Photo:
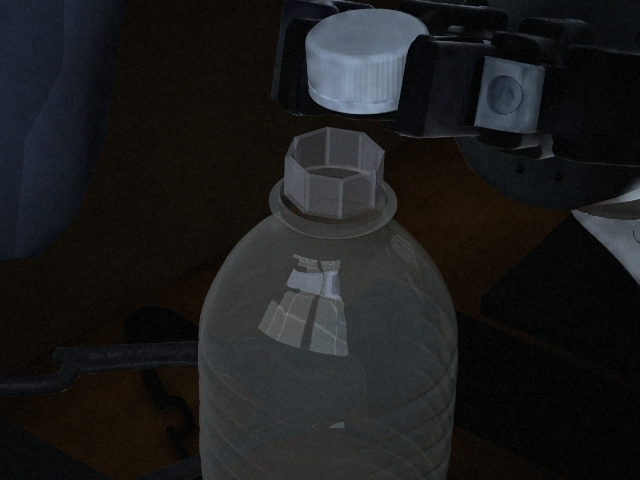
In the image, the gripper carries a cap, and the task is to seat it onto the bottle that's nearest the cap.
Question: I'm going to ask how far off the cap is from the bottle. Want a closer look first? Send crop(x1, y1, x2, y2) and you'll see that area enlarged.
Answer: crop(220, 0, 470, 250)
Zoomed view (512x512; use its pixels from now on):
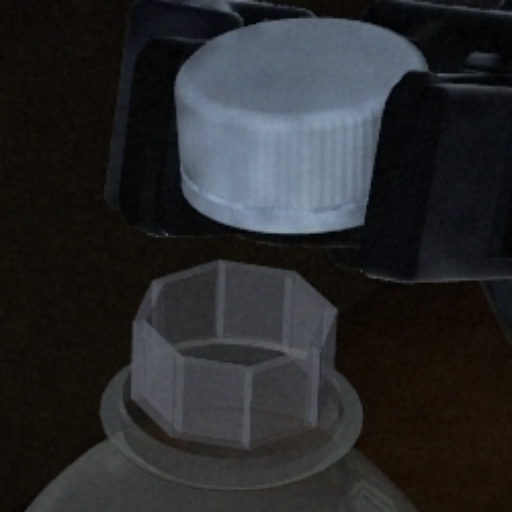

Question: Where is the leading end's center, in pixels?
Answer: (307, 178)

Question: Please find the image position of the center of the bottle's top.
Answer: (235, 315)

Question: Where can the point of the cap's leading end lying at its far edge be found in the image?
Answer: (310, 124)

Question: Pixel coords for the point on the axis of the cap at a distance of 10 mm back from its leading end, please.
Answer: (302, 98)

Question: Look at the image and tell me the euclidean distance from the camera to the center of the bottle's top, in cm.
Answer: 47.2 cm

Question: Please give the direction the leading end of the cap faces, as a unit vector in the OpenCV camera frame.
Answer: [0.07, 0.86, 0.50]

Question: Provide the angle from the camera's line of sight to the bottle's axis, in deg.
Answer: 57 degrees

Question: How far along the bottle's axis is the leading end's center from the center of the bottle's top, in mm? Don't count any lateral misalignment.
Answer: 12.3 mm

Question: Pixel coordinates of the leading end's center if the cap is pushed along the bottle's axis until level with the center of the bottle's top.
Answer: (303, 269)

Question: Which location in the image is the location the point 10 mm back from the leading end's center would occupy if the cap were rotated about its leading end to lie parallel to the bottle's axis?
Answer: (311, 102)

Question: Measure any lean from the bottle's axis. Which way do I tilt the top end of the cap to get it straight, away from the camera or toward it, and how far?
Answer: Toward the camera, 6 degrees

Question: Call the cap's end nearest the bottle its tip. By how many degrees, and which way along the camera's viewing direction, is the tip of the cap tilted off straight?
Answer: 6° toward the camera

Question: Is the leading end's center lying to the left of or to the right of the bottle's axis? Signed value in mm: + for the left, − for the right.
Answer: -7.5

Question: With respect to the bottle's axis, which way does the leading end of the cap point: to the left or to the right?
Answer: Right

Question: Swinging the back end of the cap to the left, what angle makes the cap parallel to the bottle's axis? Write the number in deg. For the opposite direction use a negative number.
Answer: -6

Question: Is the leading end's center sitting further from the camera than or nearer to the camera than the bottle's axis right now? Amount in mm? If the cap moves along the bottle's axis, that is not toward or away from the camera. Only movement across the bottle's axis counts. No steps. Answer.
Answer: Further, 10.2 mm
